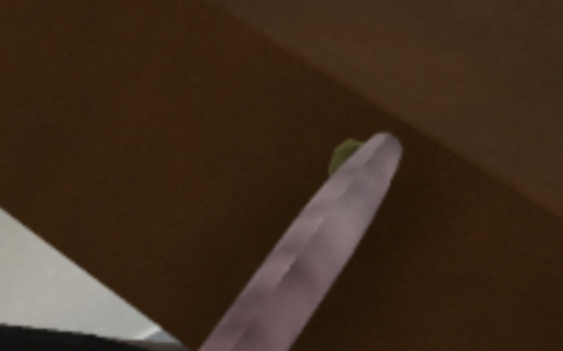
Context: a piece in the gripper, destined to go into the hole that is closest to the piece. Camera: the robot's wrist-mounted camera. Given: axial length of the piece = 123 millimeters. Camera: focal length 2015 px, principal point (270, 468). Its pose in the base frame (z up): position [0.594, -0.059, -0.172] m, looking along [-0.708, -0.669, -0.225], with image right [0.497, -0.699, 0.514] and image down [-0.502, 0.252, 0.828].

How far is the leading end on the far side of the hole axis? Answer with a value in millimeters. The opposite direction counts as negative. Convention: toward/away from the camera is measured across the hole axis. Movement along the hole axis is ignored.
-7
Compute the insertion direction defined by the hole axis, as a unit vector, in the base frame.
[0.00, -1.00, 0.00]
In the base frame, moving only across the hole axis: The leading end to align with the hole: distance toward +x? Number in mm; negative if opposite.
-7
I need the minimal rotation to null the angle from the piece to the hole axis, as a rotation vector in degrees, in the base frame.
[-26, 0, 8]
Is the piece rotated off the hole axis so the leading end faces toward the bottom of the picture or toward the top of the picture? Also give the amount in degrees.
Up, 19°
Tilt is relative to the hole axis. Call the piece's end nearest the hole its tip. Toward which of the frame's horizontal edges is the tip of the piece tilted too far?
Toward the top edge
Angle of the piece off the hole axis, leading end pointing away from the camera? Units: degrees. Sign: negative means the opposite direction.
+21
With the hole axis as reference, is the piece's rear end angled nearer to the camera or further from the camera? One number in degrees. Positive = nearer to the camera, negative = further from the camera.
+21
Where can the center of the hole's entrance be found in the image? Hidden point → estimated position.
(356, 175)
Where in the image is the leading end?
(385, 149)
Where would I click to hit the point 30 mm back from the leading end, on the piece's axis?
(249, 344)
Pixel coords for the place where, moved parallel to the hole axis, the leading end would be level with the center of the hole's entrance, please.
(417, 141)
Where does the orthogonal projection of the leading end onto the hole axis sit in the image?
(324, 183)
